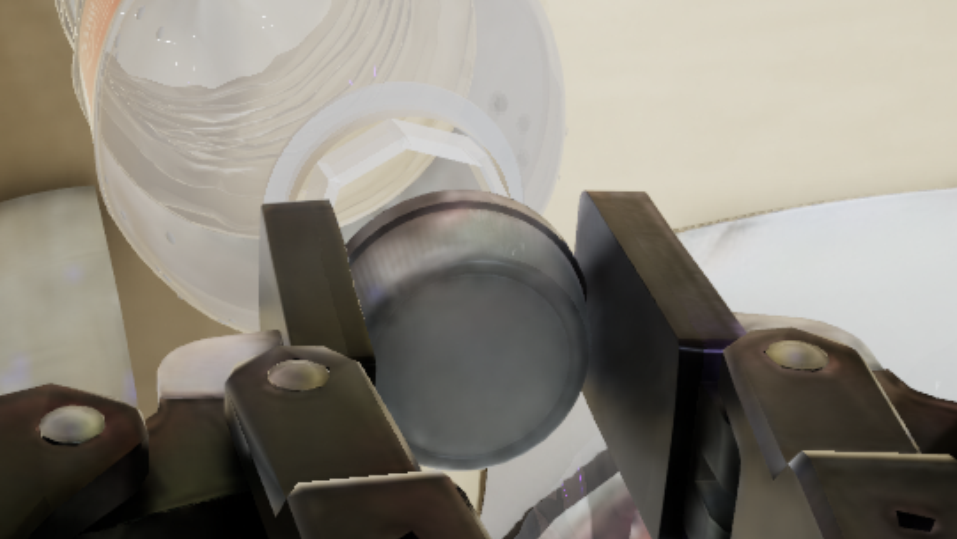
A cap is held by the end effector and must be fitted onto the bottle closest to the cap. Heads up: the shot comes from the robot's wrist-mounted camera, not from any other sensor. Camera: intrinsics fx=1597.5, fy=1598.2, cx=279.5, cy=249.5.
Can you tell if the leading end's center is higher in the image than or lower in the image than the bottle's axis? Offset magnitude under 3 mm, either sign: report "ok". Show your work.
Leading end at (451, 316), bottle at (414, 243)
Gap along the axis ≈ 4.3 mm
Pushed straight on, it lands at (440, 301)
Its miss has a component of 59.8 px down in the image
Scale that way ≈ 8.45 px/mm
Offset = 59.8 / 8.45 = 7.1 mm
=> Lower
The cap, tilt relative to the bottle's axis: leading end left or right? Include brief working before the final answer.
Leading end at (451, 316)
10 mm back along its center line: (468, 360)
If it were straight, that would be at (477, 353)
The difference has a component of 8.6 px left
At about 9.39 px/mm, that's 8.6 / 9.39 = 0.9 mm
Its tail end leans asin(0.9 / 10) = 5° that way, so its leading end points right
=> Right
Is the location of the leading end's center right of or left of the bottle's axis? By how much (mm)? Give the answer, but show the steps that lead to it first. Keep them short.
Leading end at (451, 316), bottle at (414, 243)
Gap along the axis ≈ 4.3 mm
Pushed straight on, it lands at (440, 301)
Its miss has a component of 28.0 px right
Scale that way ≈ 8.81 px/mm
Offset = 28.0 / 8.81 = 3.2 mm
=> Right, 3.2 mm
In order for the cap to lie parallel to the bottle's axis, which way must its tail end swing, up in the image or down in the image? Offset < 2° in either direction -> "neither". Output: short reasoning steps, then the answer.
Leading end at (451, 316)
10 mm back along its center line: (468, 360)
If it were straight, that would be at (477, 353)
The difference has a component of 6.5 px down in the image
At about 8.87 px/mm, that's 6.5 / 8.87 = 0.7 mm
Its tail end leans asin(0.7 / 10) = 4° that way, so its leading end points up in the image
=> Up
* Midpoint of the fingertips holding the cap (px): (446, 278)
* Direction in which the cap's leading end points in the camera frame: [-0.08, -0.42, 0.91]
